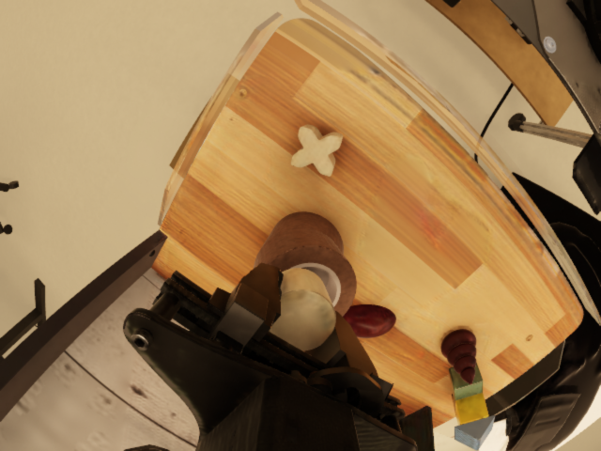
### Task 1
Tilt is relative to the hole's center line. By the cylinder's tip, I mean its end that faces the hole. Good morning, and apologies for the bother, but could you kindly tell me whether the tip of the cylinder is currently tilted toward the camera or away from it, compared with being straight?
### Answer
Away
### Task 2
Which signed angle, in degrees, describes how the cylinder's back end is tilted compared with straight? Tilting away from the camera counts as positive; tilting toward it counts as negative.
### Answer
-10.9°
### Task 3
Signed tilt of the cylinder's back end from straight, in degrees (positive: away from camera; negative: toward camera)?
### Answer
-10.9°
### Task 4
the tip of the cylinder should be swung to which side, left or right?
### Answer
left
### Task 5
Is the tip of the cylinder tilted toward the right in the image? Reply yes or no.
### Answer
yes
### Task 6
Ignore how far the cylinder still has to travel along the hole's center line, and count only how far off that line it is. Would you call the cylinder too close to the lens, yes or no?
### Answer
Yes
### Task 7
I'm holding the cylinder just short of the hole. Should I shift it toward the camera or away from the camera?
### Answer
I should shift it away from the camera.
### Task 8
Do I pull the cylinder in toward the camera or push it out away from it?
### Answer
Push it out away from the camera, 11.9 mm.
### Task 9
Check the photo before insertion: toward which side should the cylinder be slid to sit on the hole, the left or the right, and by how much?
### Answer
The right, 5.4 mm
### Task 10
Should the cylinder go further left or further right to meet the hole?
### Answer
right
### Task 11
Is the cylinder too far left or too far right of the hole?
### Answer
left
